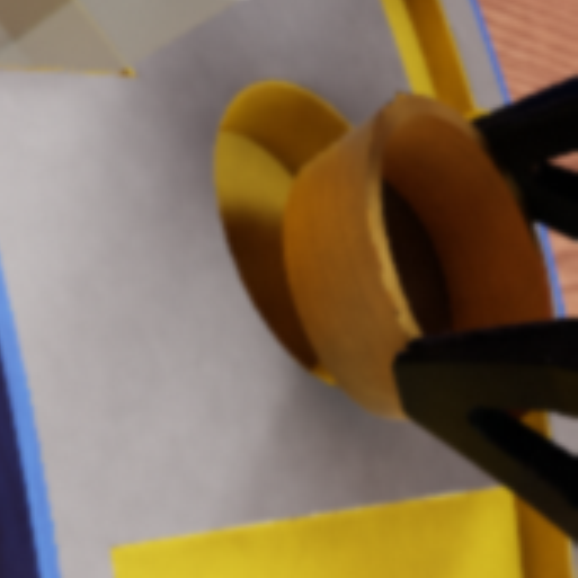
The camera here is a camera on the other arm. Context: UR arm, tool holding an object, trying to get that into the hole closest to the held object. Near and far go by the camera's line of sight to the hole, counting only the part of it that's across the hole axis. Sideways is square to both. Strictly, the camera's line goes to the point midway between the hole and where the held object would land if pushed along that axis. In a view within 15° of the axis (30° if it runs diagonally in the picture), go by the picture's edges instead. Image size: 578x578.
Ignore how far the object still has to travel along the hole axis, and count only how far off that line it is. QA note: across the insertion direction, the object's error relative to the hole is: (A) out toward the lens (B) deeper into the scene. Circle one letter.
B
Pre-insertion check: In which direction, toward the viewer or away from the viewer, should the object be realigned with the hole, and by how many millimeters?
Toward the viewer, 4.4 mm
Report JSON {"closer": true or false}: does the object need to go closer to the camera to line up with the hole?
{"closer": true}
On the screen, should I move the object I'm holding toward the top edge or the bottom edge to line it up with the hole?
top
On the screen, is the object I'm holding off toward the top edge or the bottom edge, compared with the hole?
bottom
